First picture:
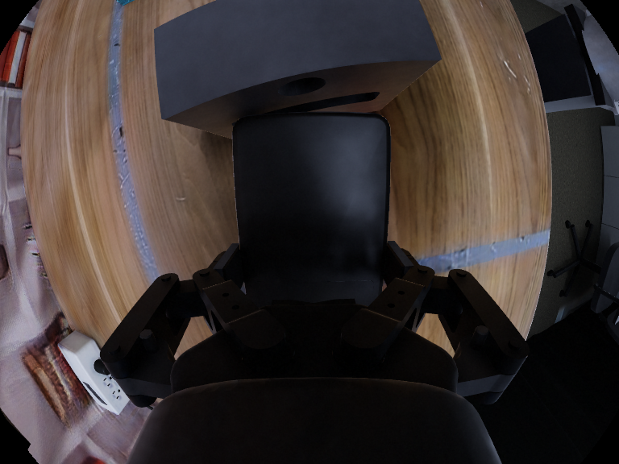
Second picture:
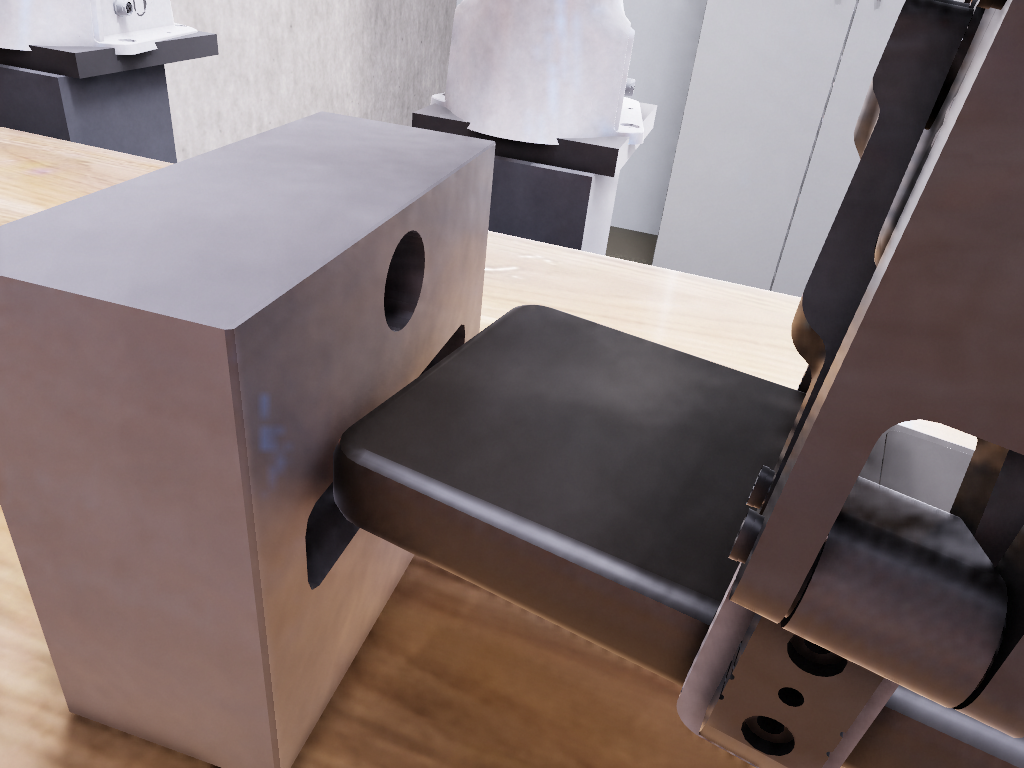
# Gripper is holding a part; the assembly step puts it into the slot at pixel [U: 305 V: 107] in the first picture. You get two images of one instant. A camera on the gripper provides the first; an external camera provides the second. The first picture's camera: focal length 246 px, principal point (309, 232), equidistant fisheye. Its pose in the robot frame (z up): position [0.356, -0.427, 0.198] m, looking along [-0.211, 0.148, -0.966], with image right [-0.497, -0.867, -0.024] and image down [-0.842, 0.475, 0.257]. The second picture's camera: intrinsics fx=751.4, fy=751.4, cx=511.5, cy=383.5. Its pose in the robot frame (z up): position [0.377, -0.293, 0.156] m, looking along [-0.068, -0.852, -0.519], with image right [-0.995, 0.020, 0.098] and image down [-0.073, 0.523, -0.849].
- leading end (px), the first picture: (311, 113)
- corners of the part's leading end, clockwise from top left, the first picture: (237, 115), (384, 112), (377, 117), (245, 119)
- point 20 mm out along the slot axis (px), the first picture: (312, 139)
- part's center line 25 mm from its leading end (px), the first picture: (311, 158)
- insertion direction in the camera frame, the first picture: [-0.21, -0.95, -0.25]
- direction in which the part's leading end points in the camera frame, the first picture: [-0.02, -0.96, -0.28]
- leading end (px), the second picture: (436, 384)
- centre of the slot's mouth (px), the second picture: (401, 434)
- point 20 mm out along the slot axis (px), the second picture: (481, 455)
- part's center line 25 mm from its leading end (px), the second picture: (533, 423)
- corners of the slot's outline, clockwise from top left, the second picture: (466, 318), (461, 383), (309, 600), (303, 516)
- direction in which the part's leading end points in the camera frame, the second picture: [-0.88, -0.34, 0.34]
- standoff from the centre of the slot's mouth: 7.4 mm
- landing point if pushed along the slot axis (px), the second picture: (406, 377)
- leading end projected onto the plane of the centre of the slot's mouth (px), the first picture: (308, 100)

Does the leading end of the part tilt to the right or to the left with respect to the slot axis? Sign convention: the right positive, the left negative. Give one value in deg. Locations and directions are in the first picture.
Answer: 11

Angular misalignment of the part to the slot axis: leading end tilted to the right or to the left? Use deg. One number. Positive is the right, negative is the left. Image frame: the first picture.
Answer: 11

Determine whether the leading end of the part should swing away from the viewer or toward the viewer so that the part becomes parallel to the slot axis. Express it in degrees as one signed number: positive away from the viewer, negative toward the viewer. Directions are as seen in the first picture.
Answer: 1

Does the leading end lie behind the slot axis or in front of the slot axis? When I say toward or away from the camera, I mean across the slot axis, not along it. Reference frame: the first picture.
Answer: in front

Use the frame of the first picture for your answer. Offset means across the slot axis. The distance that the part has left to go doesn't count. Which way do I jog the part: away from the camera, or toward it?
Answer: away

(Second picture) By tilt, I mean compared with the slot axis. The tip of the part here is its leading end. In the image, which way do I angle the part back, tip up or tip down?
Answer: Tip down

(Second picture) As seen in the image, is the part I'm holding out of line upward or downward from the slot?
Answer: upward

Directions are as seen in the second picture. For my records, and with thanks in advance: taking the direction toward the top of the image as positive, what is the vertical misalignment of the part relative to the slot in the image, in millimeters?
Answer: +13.2 mm

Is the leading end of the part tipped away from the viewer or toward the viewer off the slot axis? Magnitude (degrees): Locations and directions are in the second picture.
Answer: 8° away

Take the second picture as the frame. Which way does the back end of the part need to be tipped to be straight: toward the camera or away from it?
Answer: The back end needs to be tipped away from the camera.
